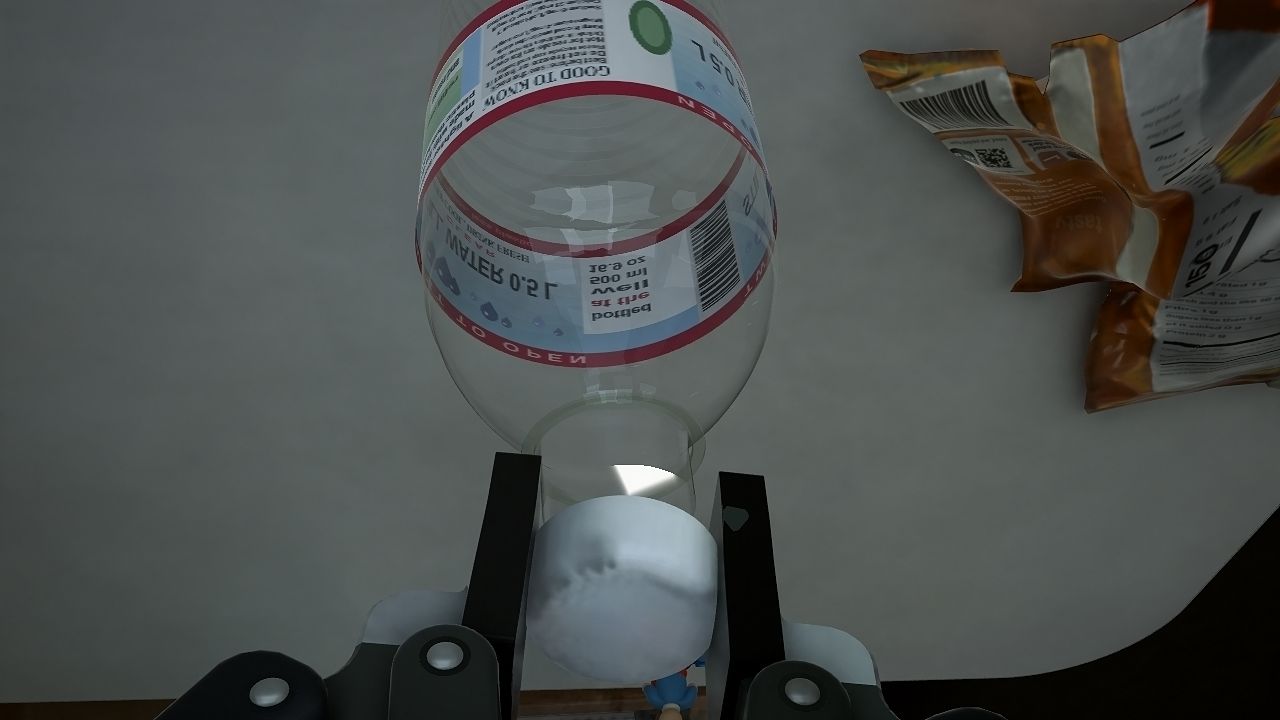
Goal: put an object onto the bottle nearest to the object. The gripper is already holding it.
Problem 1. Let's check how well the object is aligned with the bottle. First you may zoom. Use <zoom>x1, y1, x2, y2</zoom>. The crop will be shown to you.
<zoom>510, 420, 790, 700</zoom>
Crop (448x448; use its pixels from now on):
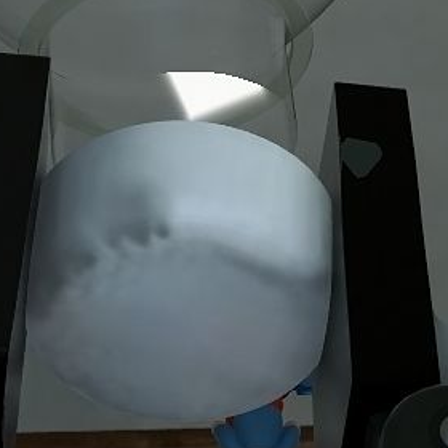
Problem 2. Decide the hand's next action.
Tilt the object's back end 6° right and 12° farther from the camera, pivoting on its leading end. Move the object 7.3 mm closer to the camera. Then slide it straight on.
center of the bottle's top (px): (175, 146)
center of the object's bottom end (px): (182, 230)
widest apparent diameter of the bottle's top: 249 px
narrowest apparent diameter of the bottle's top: 143 px
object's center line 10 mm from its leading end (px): (179, 314)
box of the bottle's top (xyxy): [49, 70, 298, 215]
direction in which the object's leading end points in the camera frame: [0.01, -0.60, 0.80]
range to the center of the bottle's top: 16.7 cm
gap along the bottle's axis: 4.3 mm
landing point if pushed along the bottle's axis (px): (178, 191)
